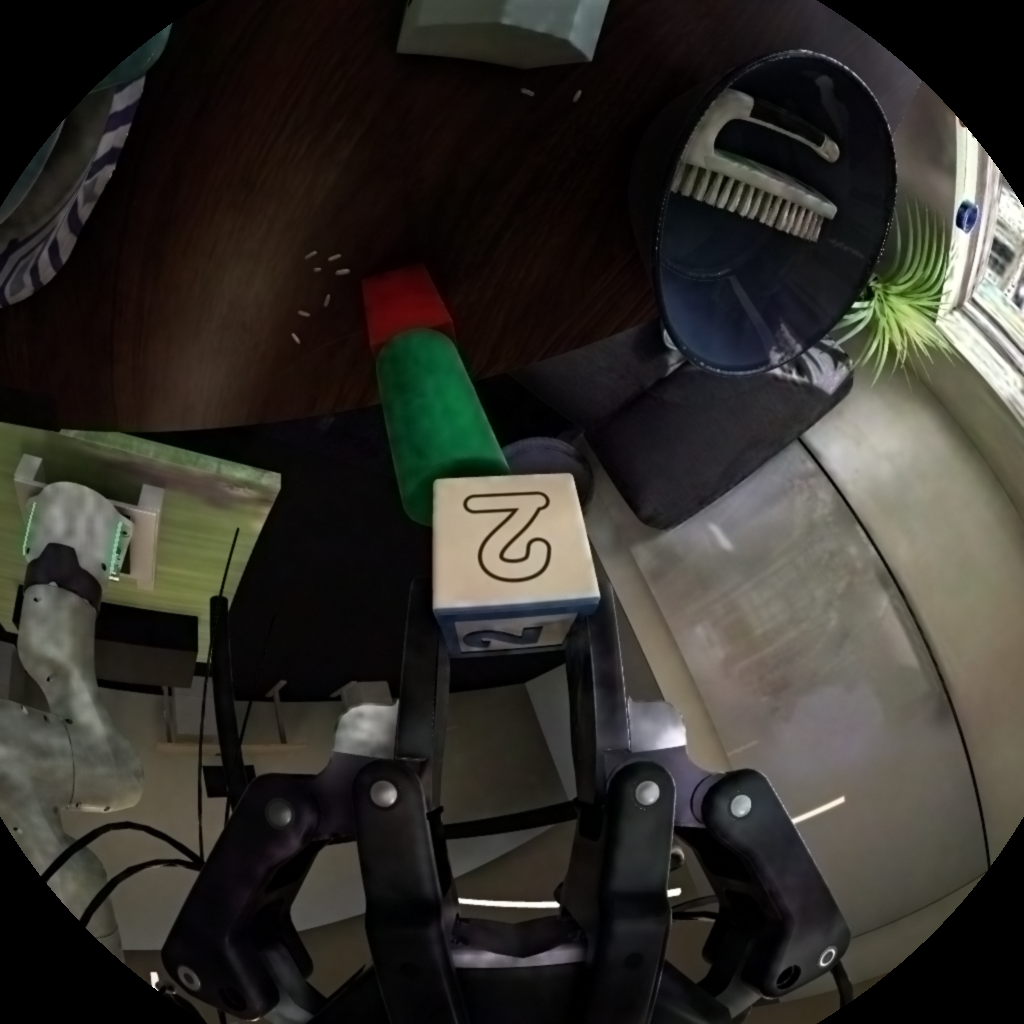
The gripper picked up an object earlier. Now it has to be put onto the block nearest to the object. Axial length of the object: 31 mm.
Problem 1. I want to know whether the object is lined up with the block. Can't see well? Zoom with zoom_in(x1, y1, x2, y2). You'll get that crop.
zoom_in(340, 420, 630, 710)
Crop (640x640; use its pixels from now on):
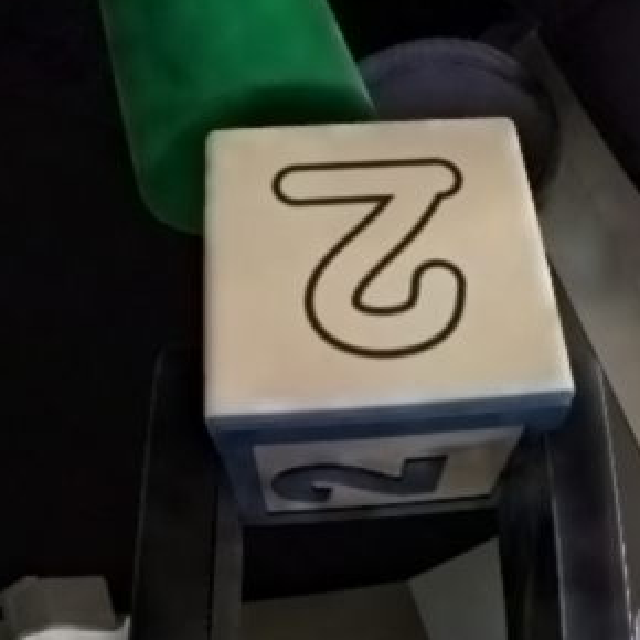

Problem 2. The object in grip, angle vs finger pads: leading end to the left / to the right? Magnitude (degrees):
left, 5 deg

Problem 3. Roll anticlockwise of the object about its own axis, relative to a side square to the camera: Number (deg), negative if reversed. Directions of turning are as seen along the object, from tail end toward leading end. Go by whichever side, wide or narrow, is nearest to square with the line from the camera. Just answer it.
-5

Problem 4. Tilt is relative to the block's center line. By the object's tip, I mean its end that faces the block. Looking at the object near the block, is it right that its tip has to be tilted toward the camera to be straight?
Yes

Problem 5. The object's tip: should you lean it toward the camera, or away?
toward

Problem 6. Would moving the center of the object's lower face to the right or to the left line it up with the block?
left

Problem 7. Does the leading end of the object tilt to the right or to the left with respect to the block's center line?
right

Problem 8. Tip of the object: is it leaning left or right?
Right.

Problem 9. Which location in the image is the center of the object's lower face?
x=357, y=207

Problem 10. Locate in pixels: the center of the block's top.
x=263, y=168

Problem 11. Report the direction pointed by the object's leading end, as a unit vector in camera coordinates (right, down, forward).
[-0.10, -0.82, 0.57]

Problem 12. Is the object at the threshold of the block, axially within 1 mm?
no

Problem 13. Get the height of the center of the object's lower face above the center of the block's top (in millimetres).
8.8 mm

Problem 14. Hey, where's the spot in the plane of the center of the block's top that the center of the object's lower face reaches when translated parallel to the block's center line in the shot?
x=333, y=147

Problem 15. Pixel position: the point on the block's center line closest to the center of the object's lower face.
x=284, y=229
